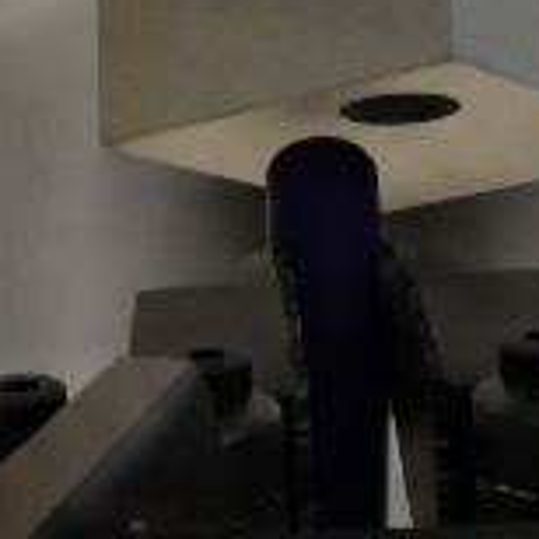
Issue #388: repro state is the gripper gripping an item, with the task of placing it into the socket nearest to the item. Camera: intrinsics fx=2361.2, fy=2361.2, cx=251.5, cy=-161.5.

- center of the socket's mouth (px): (400, 109)
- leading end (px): (320, 168)
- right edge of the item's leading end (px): (376, 164)
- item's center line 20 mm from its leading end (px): (331, 340)
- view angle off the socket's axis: 75°
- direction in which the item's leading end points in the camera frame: [-0.03, -0.70, 0.71]
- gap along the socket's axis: 5 mm
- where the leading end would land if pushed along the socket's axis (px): (318, 120)
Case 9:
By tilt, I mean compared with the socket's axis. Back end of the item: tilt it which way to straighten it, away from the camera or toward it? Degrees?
Away from the camera, 24°
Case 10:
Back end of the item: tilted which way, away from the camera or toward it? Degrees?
Toward the camera, 24°
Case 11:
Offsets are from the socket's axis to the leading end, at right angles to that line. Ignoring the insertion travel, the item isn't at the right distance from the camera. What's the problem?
It's too far from the camera.
